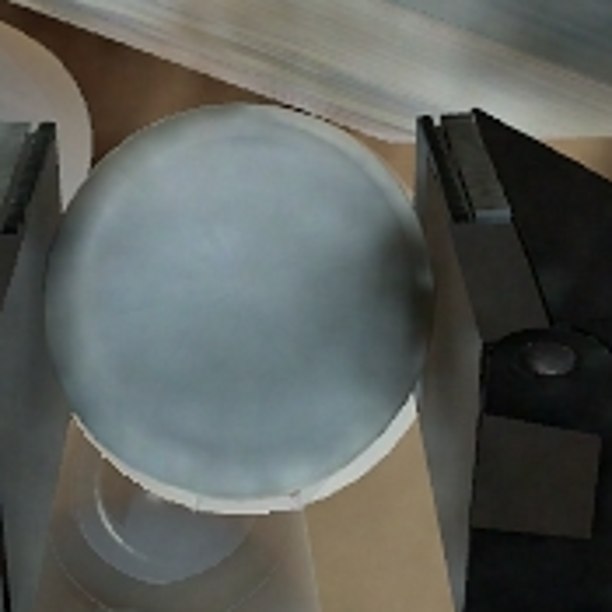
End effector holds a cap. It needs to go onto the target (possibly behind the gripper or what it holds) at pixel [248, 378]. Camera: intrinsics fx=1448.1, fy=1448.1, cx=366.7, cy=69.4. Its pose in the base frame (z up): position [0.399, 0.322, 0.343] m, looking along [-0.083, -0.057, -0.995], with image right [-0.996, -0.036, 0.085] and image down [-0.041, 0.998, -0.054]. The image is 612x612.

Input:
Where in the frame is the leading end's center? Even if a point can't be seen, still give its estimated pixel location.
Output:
(241, 315)
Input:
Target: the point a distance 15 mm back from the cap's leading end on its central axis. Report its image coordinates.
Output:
(240, 293)
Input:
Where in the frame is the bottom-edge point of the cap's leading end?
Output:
(240, 502)
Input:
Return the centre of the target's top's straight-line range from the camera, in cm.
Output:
14.4 cm
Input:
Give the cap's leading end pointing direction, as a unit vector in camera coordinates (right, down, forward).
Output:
[-0.08, 0.28, 0.96]
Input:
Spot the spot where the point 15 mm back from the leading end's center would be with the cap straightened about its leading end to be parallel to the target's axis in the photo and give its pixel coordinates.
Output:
(241, 337)
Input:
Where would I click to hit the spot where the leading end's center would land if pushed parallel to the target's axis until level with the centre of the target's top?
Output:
(241, 304)
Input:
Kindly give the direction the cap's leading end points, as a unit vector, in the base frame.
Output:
[-0.01, 0.23, -0.97]
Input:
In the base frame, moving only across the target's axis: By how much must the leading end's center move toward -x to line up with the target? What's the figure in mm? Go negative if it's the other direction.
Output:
0.9
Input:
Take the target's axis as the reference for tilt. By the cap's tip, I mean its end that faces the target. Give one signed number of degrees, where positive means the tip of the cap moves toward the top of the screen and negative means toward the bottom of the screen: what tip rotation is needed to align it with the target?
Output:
13
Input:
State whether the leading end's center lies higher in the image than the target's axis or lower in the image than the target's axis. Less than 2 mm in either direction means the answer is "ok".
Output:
higher
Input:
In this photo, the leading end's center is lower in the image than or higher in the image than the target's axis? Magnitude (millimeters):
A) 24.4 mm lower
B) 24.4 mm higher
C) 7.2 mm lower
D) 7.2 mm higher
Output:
D
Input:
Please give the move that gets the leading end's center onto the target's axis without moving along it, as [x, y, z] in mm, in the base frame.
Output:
[-0.9, 7.2, 0.0]
